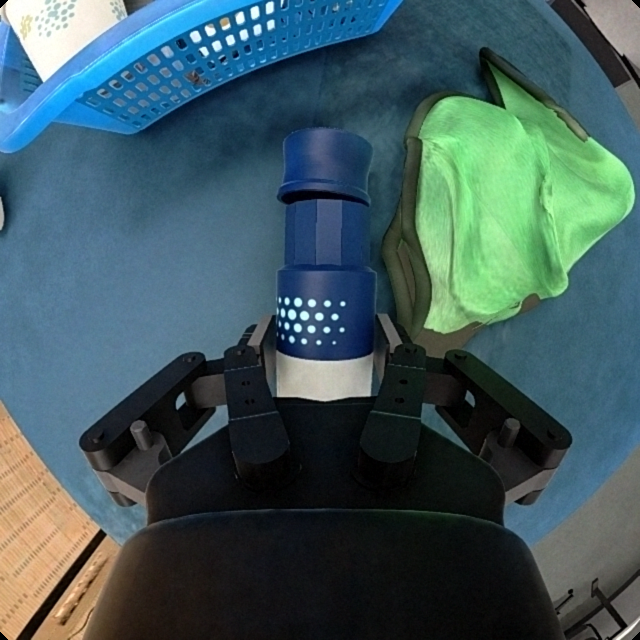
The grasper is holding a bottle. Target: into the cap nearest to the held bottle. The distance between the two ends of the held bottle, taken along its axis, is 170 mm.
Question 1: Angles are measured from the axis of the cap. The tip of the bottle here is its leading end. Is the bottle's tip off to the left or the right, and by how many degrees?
The left, 4.3°

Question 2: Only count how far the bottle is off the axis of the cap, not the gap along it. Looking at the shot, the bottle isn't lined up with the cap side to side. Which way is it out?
Right
